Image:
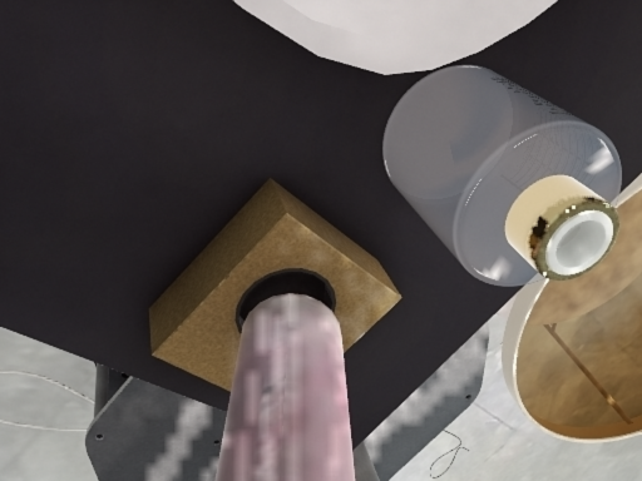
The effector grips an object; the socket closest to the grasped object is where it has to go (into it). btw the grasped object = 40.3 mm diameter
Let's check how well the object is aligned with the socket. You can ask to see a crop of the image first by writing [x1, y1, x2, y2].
[120, 181, 420, 481]
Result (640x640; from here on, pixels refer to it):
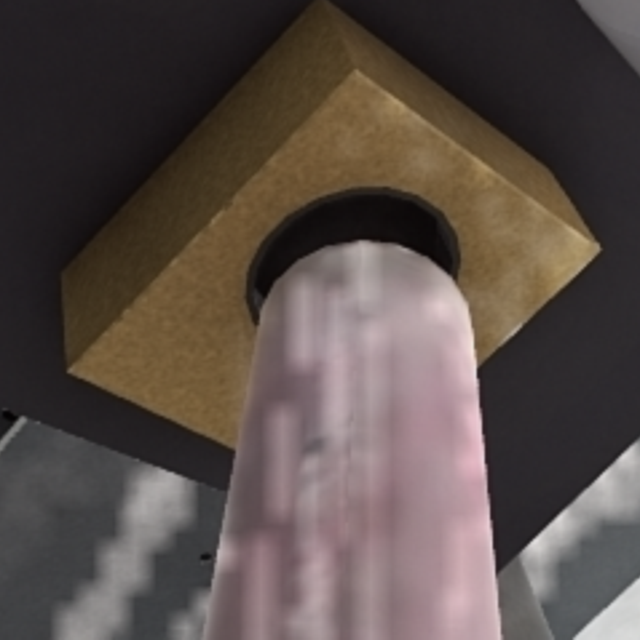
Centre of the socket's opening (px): (355, 278)
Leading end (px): (365, 334)
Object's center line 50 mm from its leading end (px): (358, 512)
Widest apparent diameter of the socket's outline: 204 px
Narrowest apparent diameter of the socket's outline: 153 px
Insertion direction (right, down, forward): [-0.28, -0.52, 0.81]
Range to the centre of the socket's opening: 25.5 cm
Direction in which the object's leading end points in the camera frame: [-0.02, -0.40, 0.92]
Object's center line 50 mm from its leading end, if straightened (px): (439, 539)
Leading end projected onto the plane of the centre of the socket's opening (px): (345, 278)

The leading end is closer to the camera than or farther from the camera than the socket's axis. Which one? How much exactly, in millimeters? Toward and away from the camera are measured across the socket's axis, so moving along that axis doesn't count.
Closer, 0.9 mm

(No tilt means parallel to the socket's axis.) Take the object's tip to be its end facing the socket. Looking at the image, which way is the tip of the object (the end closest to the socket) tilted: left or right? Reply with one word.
right

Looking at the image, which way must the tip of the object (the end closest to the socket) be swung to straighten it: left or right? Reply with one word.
left

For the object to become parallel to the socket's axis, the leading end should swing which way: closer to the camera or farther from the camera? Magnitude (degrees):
Closer, 12°

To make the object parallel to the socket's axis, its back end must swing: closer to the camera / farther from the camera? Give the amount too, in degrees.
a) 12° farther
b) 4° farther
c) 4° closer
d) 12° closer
a
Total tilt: 17°
